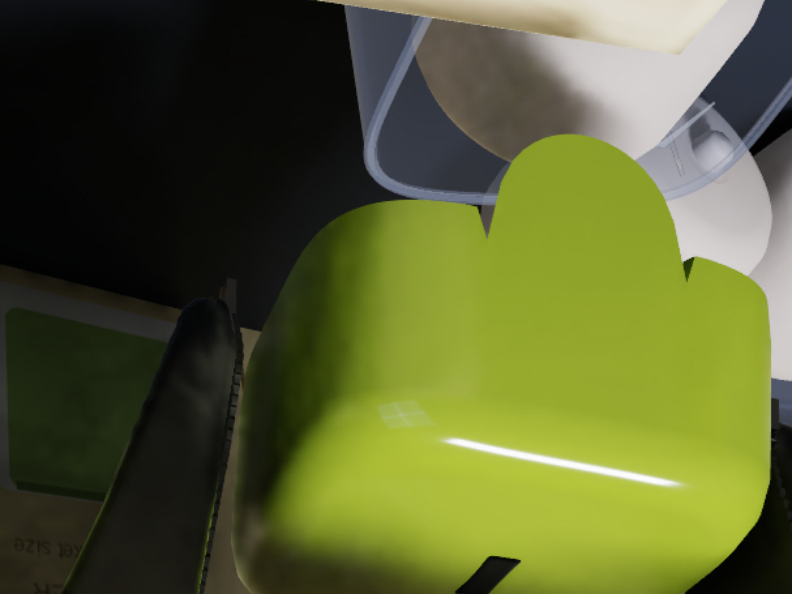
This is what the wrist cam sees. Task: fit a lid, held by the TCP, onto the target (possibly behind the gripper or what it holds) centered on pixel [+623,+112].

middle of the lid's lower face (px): (499, 267)
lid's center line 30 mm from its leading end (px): (487, 568)
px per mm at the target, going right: 9.6
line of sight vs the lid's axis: 58°
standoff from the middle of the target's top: 16.0 mm
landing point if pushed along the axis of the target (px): (468, 134)
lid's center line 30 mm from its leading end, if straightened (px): (568, 564)
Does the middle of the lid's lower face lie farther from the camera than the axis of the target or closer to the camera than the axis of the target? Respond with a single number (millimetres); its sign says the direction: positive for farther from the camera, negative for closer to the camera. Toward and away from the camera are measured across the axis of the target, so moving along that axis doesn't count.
-3.5
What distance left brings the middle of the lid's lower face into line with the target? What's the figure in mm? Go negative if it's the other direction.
-16.0
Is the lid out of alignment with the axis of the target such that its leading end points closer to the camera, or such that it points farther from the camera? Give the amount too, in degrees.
farther, 4°
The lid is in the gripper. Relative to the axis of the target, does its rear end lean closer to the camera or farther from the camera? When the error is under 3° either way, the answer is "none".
closer
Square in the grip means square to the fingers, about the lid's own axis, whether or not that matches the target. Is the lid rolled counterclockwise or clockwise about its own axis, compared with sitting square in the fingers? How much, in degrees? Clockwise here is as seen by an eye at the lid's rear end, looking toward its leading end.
0°
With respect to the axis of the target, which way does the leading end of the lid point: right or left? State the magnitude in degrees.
right, 13°
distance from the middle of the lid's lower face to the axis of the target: 16.4 mm
